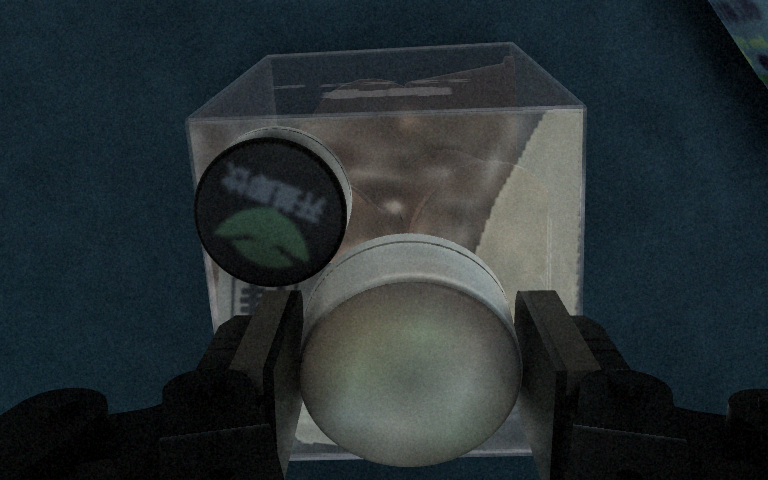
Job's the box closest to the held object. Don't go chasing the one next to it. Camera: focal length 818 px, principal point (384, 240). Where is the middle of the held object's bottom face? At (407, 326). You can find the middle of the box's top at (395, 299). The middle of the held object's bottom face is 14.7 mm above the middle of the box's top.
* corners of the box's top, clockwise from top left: (182, 119), (590, 96), (581, 455), (232, 470)
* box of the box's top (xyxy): [182, 96, 590, 470]
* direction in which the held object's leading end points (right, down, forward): [-0.01, -0.42, 0.91]
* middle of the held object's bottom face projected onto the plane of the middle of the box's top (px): (406, 297)
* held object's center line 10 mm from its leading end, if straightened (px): (408, 349)

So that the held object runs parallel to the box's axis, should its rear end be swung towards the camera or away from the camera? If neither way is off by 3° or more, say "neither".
towards

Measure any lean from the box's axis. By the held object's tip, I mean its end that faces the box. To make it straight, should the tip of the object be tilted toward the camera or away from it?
The tip should be tilted 5° away from the camera.

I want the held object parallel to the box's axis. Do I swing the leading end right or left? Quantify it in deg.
1° right

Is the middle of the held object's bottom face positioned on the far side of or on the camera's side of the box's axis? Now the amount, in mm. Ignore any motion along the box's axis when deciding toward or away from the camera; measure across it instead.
0.6 mm to the camera's side

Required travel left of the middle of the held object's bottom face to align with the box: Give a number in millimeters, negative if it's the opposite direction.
2.2

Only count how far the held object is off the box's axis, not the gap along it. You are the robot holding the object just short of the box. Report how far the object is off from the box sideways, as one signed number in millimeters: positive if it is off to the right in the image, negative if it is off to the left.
+2.2 mm
